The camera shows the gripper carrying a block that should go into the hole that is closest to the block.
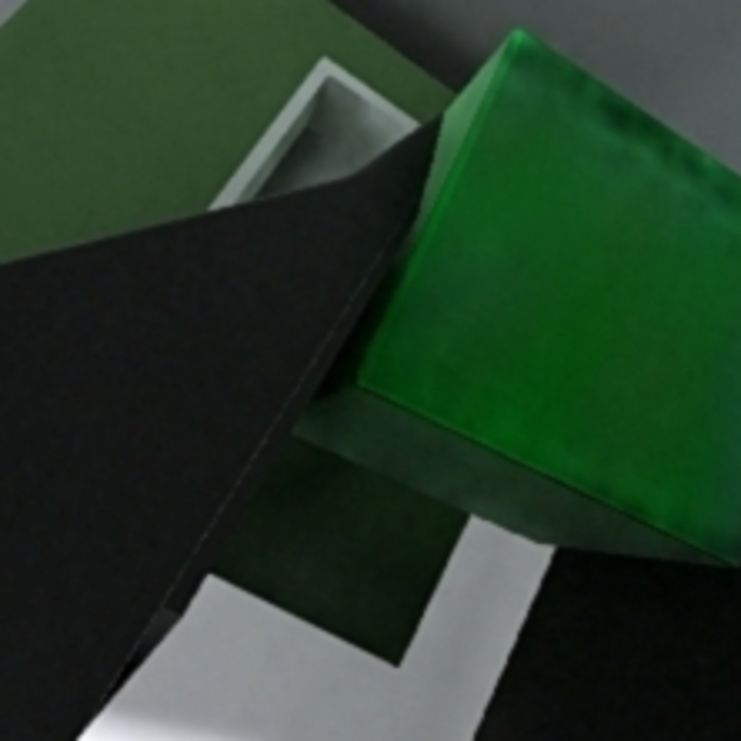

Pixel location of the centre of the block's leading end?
(465, 357)

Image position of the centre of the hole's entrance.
(383, 254)

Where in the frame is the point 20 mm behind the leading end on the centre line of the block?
(532, 330)

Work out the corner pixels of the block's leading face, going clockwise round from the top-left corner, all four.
(392, 173), (619, 305), (540, 545), (268, 424)

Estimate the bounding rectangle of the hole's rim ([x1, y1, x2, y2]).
[172, 73, 550, 445]

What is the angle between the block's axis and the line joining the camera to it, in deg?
24 degrees

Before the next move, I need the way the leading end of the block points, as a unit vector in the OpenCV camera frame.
[-0.43, 0.21, 0.88]

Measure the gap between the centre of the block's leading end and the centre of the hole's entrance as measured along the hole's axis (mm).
4.2 mm

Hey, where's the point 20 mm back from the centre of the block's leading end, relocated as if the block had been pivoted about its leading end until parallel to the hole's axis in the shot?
(531, 326)

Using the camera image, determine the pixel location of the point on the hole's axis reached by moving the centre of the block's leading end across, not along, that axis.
(392, 245)

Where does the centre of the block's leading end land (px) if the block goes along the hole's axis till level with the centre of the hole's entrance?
(454, 363)

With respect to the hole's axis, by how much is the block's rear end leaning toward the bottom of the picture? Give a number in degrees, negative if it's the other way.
+1

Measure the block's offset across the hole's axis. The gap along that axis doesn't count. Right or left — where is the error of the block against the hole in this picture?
Right

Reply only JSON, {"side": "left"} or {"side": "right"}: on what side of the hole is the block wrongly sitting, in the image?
{"side": "right"}

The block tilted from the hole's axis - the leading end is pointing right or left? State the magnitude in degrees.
left, 1 degree

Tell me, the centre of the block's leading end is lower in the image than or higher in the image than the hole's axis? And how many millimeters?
lower, 14.6 mm

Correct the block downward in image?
No

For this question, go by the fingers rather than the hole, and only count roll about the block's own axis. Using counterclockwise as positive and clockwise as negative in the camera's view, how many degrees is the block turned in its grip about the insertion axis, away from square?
+6°

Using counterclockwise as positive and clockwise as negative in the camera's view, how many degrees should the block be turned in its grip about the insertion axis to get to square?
-6°

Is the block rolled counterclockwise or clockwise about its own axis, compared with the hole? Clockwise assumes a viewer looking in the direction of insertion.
counterclockwise

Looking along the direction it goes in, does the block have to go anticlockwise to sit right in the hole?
No
